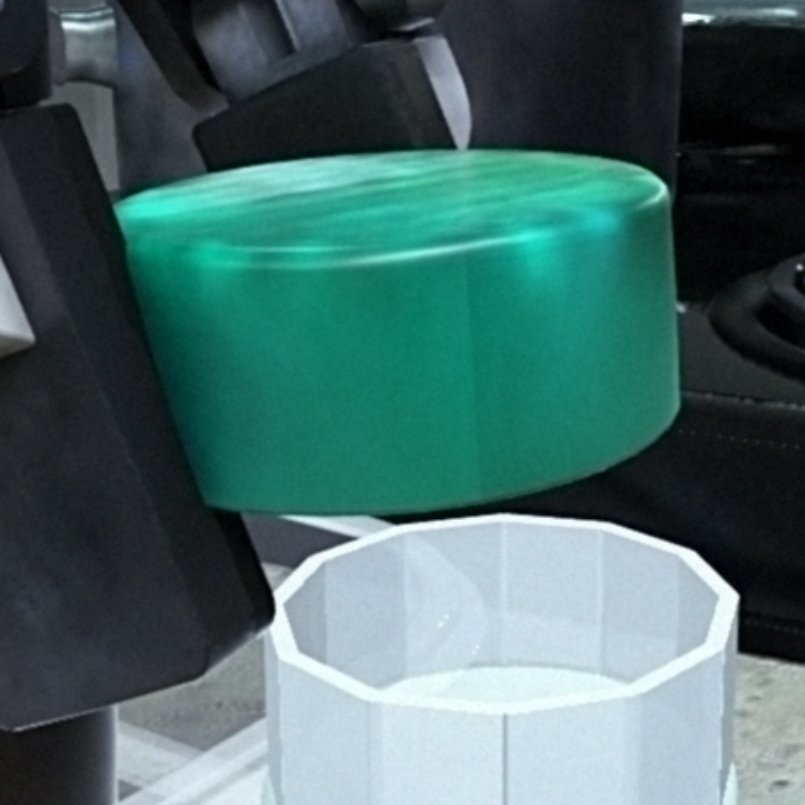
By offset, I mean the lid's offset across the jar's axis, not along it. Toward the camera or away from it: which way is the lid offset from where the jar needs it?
Away

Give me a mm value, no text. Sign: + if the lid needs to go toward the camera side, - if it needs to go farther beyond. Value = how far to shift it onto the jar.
2.5

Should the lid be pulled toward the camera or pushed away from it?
pulled

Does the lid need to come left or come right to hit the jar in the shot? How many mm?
Right, 7.4 mm

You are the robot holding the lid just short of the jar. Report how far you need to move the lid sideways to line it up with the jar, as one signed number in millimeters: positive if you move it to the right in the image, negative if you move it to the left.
+7.4 mm

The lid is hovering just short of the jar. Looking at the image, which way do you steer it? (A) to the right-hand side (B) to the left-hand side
A

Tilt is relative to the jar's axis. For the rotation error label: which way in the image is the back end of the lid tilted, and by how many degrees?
Left, 3°
